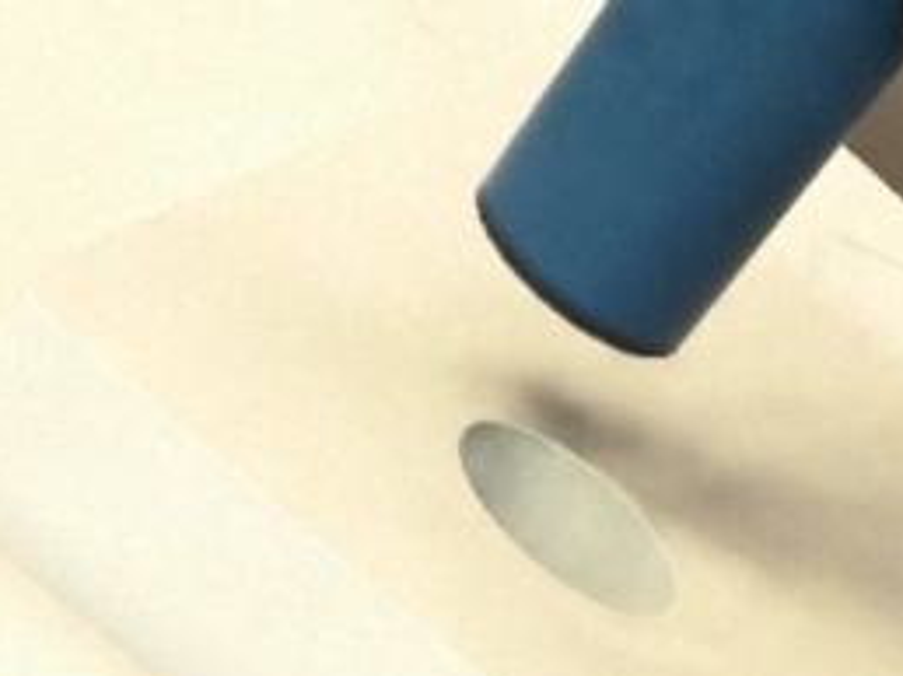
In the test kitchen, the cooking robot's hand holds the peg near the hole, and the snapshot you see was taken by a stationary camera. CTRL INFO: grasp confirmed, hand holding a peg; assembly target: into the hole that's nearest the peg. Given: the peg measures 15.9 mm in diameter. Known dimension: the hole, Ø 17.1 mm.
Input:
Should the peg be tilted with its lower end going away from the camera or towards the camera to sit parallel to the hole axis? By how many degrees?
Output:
1° towards

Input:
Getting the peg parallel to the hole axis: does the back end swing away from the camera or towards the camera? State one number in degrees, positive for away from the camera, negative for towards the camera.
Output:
1

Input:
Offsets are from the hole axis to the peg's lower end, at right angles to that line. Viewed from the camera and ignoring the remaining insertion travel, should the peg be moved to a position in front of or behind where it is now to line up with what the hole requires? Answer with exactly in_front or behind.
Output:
in_front

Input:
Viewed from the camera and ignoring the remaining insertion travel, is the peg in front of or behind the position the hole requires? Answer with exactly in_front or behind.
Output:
behind

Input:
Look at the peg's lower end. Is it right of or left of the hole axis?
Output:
Left

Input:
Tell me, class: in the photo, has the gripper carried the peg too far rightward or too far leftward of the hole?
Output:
It has carried it too far leftward.
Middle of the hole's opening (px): [572, 515]
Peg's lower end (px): [575, 273]
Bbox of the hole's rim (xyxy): [461, 420, 677, 613]
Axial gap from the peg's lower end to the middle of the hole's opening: 11 mm
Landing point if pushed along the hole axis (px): [478, 404]
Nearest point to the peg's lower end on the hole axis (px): [674, 388]
